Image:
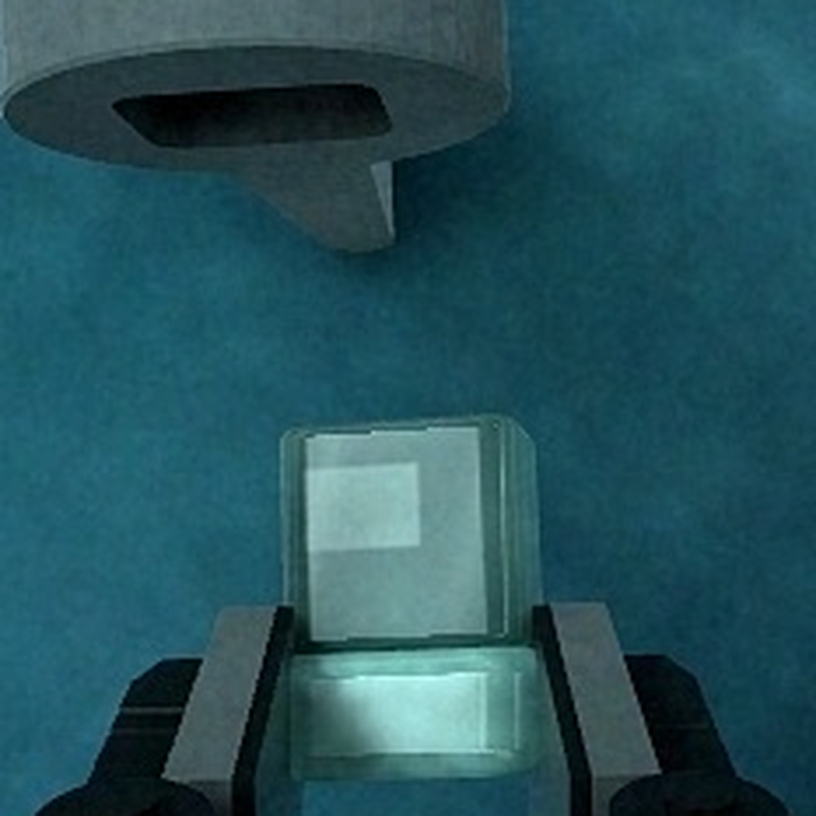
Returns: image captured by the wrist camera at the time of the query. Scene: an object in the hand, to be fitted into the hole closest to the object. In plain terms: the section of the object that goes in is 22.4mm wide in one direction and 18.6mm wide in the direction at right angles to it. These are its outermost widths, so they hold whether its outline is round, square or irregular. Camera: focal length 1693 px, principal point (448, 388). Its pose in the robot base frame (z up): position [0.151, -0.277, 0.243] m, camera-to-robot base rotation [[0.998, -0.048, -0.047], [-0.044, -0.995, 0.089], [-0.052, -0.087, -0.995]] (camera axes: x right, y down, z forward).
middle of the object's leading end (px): (411, 433)
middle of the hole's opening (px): (258, 118)
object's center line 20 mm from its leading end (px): (417, 643)
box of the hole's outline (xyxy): [101, 81, 398, 151]
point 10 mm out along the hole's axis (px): (261, 218)
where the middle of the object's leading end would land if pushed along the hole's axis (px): (397, 106)
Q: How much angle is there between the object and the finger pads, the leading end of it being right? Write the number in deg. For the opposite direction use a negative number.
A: -1.4
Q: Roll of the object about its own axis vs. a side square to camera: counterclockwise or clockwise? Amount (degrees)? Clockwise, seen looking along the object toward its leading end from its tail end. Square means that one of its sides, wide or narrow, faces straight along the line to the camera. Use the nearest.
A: 10.8° counterclockwise
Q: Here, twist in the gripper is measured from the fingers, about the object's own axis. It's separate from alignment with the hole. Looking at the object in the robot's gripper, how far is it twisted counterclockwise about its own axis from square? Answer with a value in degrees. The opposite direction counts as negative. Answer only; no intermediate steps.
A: 10.5
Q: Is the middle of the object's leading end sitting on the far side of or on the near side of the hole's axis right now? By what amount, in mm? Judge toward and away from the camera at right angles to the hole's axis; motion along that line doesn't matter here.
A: 3 mm to the near side
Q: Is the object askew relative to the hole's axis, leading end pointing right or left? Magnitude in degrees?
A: 0.8° right
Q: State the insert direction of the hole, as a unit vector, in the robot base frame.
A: [0.00, 1.00, 0.00]
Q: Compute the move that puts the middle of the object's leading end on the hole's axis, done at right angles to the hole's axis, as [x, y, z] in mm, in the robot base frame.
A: [-13.9, 0.0, -1.5]
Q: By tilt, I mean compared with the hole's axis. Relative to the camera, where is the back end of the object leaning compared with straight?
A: Toward the camera
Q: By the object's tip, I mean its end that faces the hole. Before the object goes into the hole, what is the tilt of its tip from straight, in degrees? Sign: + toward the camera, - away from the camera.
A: -5.6°
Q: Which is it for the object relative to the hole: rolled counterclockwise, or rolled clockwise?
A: counterclockwise
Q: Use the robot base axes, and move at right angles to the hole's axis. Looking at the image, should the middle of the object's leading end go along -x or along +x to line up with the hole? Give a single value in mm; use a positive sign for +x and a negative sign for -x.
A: -14
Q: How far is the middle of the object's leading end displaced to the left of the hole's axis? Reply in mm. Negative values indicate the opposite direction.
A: -14
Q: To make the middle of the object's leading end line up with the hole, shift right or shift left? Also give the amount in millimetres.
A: 14 mm left
